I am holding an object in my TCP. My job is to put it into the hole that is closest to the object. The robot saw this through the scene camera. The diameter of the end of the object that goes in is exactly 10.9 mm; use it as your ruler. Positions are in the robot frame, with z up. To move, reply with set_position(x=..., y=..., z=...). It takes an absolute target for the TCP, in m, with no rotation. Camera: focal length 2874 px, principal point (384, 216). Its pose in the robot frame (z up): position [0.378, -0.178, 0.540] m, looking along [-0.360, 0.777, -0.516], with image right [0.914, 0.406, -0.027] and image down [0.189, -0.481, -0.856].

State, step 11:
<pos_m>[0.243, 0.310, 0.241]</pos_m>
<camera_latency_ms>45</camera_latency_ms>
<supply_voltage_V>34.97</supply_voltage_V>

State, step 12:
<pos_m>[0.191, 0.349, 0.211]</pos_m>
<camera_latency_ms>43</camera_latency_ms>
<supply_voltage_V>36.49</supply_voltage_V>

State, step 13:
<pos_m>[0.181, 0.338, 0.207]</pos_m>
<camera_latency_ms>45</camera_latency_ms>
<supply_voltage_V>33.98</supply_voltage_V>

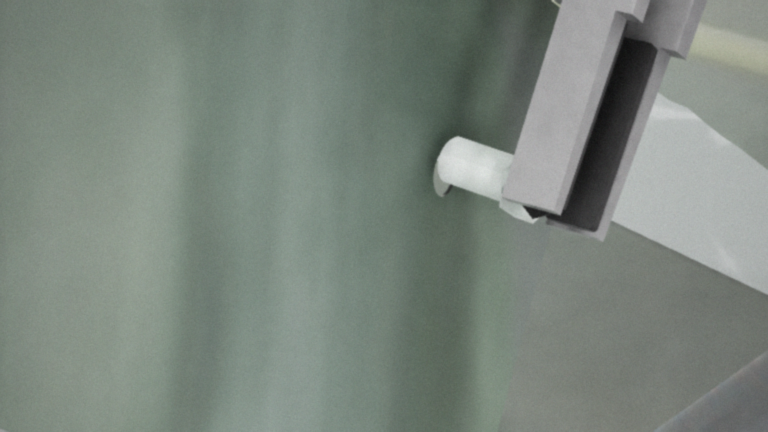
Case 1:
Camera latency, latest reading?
45 ms

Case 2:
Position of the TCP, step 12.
[0.191, 0.349, 0.211]

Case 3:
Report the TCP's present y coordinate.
0.338

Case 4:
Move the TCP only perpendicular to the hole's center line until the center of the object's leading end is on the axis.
set_position(x=0.182, y=0.341, z=0.201)
